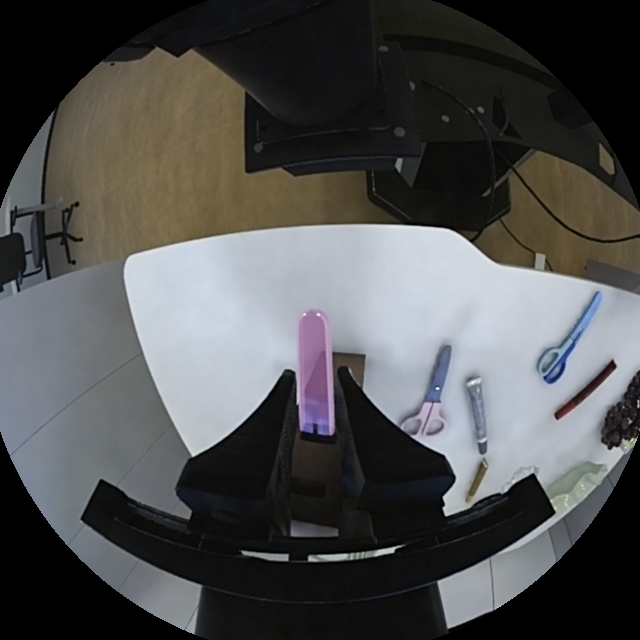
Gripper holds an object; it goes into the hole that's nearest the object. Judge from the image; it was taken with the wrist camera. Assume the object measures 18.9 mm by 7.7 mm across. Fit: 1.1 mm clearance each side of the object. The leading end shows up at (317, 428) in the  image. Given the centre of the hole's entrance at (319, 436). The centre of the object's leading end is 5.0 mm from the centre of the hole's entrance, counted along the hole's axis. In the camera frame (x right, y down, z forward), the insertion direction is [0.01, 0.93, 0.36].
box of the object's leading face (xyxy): [300, 422, 334, 435]
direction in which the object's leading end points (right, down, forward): [0.02, 0.94, 0.34]
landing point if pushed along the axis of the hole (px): (317, 434)
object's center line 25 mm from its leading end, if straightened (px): (316, 395)
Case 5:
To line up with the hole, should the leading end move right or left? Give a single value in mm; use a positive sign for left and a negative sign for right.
-0.9
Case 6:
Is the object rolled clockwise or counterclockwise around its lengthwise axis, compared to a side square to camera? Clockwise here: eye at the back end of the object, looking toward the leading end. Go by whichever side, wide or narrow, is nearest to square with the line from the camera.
clockwise
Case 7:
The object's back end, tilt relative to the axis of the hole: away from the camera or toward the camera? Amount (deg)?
1° away
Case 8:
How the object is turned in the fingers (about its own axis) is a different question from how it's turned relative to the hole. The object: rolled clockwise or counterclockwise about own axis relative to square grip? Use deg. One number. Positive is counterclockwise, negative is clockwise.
-15
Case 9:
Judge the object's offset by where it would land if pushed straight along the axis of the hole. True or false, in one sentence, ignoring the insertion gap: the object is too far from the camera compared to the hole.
True, it is too far from the camera.
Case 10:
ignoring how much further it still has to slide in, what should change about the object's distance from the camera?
make it closer
